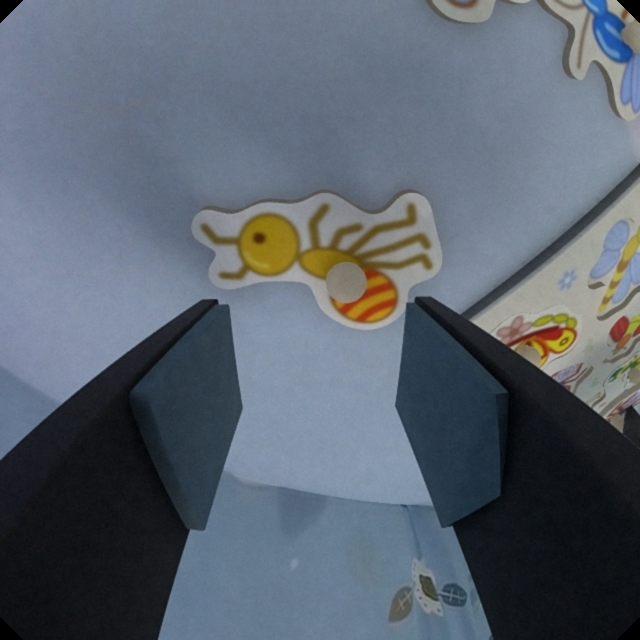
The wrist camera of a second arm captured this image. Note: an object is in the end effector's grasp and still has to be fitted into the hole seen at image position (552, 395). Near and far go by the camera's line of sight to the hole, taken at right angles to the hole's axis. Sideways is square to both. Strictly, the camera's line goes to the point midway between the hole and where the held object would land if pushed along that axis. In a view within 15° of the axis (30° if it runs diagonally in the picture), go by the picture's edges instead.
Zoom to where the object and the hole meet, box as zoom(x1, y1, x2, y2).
zoom(400, 240, 640, 480)
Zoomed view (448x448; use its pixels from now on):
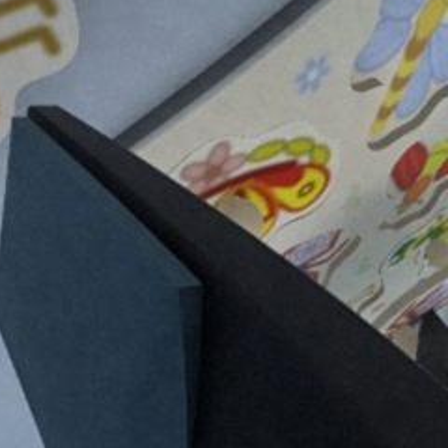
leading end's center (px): (394, 324)
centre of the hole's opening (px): (283, 290)
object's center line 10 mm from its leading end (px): (407, 350)
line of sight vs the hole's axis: 70 degrees
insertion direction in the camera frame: [-0.02, -0.68, 0.74]
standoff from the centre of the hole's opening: 35 mm
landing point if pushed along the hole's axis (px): (348, 240)
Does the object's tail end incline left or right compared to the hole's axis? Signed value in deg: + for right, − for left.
-1
